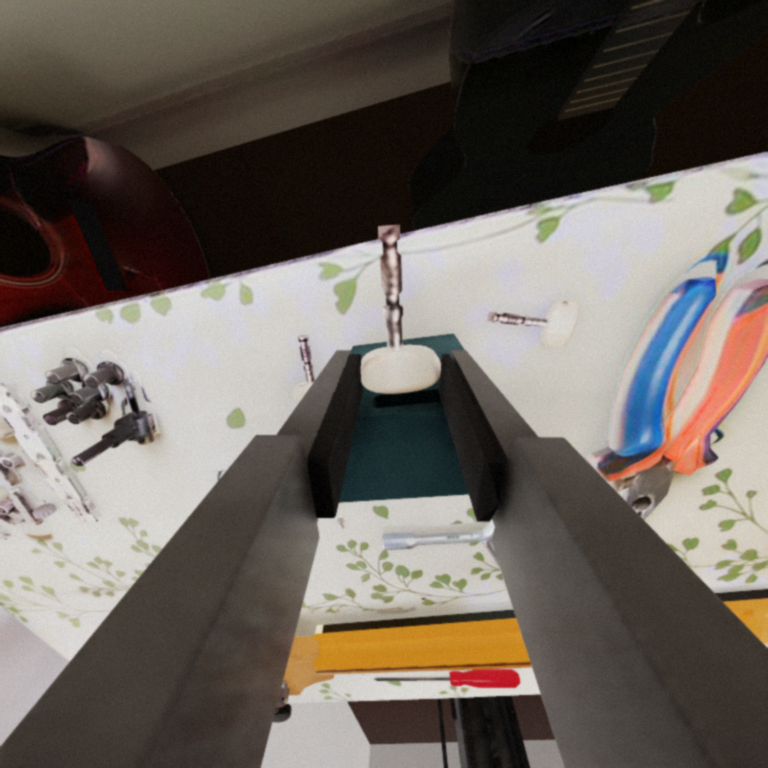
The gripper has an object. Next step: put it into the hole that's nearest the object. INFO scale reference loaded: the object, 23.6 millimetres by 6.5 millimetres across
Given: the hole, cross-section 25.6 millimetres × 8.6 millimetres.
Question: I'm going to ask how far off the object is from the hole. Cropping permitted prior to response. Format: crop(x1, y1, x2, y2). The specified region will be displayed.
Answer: crop(260, 180, 590, 510)
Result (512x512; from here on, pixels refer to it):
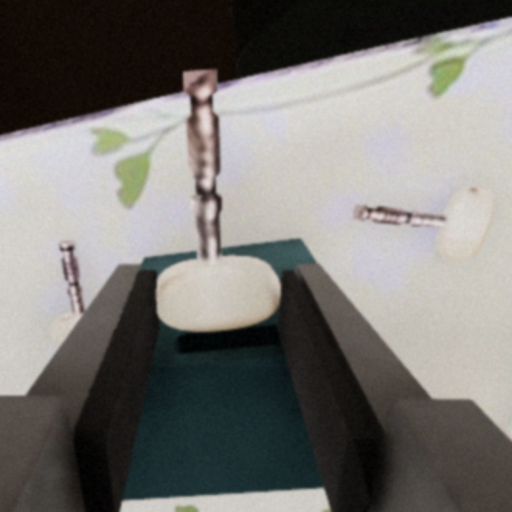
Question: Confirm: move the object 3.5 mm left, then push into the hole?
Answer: No. That move goes the wrong way. Swing the object's tail end 4° left and 5° away from the camera, pivoting on its leading end. Turn it 7° clockwise, as seen from its tail end. Move the object 3.5 mm right. Then slide it straight in.
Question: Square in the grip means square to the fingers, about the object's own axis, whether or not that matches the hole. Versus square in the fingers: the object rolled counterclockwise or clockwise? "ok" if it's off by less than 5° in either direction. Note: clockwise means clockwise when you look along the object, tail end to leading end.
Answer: counterclockwise
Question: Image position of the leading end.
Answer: (219, 325)
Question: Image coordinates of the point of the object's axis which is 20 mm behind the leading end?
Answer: (214, 225)
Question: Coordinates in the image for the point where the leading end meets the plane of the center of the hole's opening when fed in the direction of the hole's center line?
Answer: (221, 338)
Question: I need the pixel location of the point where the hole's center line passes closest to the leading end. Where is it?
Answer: (237, 324)
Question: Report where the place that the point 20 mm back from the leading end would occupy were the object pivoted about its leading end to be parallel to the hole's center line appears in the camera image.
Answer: (206, 224)
